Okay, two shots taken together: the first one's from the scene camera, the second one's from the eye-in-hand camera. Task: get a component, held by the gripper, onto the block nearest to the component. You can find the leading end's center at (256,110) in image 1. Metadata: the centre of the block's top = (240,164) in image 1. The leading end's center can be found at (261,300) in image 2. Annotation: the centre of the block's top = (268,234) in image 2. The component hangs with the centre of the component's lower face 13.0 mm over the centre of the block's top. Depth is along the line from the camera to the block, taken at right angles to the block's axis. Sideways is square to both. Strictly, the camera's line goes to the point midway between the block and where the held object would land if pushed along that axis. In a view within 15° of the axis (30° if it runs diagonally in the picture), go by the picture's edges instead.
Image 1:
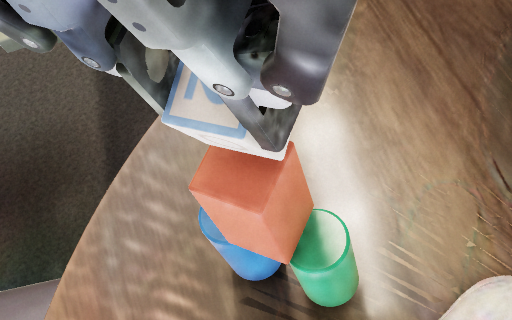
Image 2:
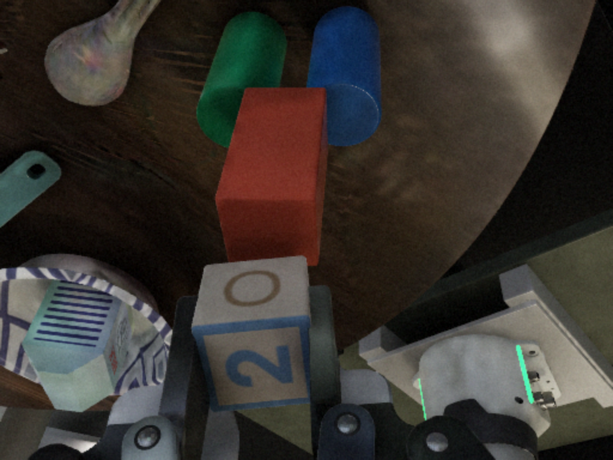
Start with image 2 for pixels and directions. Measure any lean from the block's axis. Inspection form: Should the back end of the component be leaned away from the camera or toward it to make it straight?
The back end should be leaned 18° away from the camera.
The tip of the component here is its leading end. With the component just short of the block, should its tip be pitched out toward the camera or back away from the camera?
Out toward the camera
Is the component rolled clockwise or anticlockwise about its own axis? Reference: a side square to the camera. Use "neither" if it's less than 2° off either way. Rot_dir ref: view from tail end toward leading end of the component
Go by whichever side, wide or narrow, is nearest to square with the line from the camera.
anticlockwise
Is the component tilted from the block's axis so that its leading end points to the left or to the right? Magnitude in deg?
left, 4°
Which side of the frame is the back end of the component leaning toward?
Right
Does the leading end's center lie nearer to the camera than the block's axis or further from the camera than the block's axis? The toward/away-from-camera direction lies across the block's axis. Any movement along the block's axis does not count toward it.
further
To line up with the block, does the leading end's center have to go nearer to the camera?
yes
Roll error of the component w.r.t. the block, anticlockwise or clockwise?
anticlockwise
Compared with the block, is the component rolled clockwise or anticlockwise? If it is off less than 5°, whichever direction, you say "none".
none
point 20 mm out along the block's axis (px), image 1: (226,137)
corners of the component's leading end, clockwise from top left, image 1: (231,62), (308,74), (284,162), (207,144)
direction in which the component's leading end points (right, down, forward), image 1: [0.42, 0.21, 0.88]
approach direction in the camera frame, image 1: [0.21, 0.44, 0.87]
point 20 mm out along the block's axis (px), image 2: (260,285)
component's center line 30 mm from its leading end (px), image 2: (257,366)
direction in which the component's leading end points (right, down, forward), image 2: [-0.04, -0.48, 0.88]
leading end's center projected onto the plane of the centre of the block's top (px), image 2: (266,268)
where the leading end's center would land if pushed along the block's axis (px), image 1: (264,128)
